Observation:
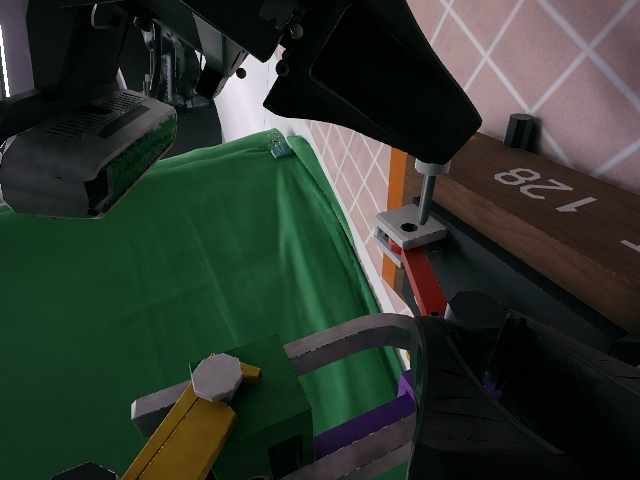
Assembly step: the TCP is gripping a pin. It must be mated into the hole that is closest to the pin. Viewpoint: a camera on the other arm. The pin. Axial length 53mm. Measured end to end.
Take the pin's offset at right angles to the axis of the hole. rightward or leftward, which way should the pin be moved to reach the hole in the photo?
leftward

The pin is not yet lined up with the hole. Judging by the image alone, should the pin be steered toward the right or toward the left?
Toward the left

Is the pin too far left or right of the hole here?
right

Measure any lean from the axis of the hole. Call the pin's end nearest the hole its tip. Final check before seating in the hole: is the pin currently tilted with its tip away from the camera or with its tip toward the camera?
It is tilted with its tip 4.8° toward the camera.

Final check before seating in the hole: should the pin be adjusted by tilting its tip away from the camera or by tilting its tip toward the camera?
It should be adjusted by tilting its tip 4.8° away from the camera.

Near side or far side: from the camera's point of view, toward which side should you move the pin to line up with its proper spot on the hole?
Far side

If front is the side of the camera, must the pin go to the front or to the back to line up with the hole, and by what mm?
To the back, 7 mm.

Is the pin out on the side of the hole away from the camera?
No

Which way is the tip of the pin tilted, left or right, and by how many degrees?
Left, 1.9 degrees

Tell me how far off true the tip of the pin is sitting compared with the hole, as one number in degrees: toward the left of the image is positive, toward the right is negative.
1.9°

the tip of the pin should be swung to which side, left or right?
right
